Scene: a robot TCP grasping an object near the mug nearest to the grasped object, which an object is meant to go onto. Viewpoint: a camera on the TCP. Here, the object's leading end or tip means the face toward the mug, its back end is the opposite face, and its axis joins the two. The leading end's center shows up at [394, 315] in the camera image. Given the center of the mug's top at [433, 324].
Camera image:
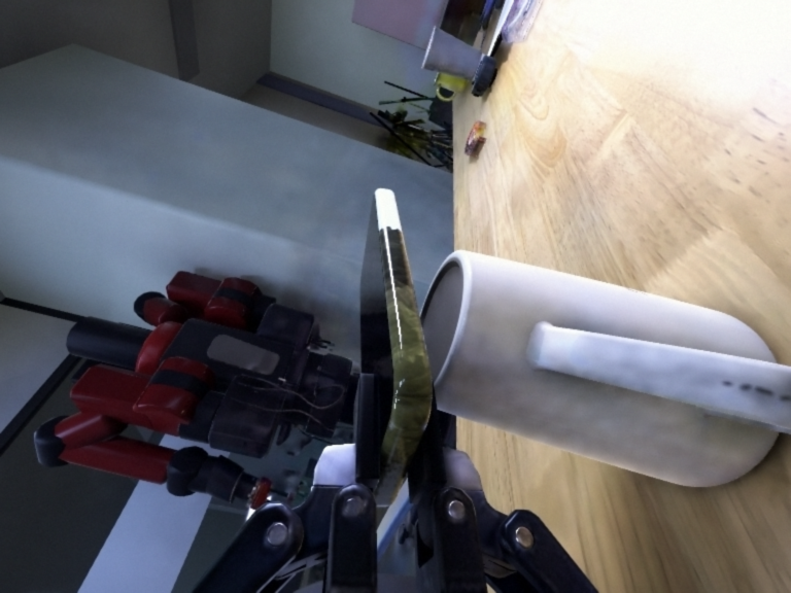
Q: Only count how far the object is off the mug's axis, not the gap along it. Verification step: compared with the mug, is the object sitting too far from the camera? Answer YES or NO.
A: YES

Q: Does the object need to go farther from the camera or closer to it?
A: Closer to the camera, by 18 mm.

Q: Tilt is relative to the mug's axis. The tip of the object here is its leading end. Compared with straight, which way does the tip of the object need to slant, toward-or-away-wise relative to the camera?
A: Toward the camera

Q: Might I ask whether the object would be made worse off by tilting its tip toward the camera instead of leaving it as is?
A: No

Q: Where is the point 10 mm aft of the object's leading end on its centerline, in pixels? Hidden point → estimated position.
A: [374, 314]

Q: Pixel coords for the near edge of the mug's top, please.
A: [459, 330]

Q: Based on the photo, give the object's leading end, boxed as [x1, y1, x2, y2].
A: [376, 186, 442, 510]

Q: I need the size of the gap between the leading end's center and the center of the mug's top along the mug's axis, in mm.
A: 15 mm

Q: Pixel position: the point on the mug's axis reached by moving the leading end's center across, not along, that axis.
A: [401, 315]

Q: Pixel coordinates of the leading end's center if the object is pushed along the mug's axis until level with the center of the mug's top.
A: [423, 323]
